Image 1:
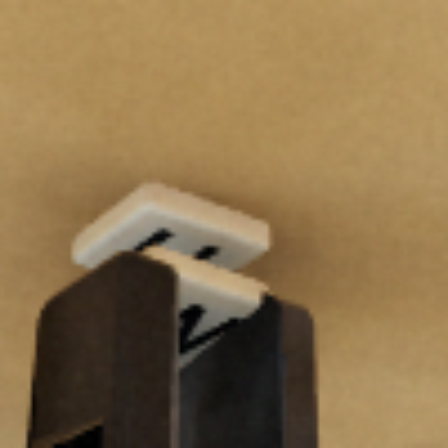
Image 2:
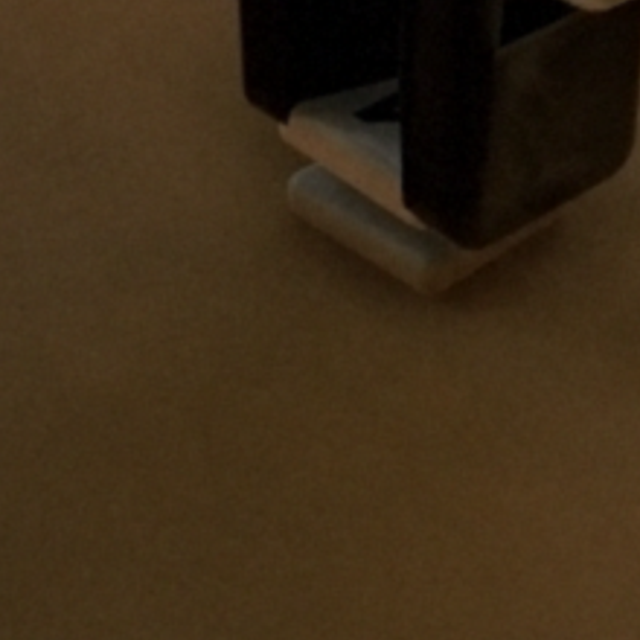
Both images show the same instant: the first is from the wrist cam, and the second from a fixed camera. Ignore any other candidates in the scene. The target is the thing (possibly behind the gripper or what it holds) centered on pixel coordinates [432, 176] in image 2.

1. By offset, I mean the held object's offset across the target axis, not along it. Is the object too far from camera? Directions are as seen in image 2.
No

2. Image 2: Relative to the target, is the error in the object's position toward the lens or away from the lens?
Toward the lens

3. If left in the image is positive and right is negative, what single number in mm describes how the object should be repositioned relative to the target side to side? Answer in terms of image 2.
-1 mm

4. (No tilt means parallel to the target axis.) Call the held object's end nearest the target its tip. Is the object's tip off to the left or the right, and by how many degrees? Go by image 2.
The left, 9°

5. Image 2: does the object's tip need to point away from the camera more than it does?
yes

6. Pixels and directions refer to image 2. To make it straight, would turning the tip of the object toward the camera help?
No
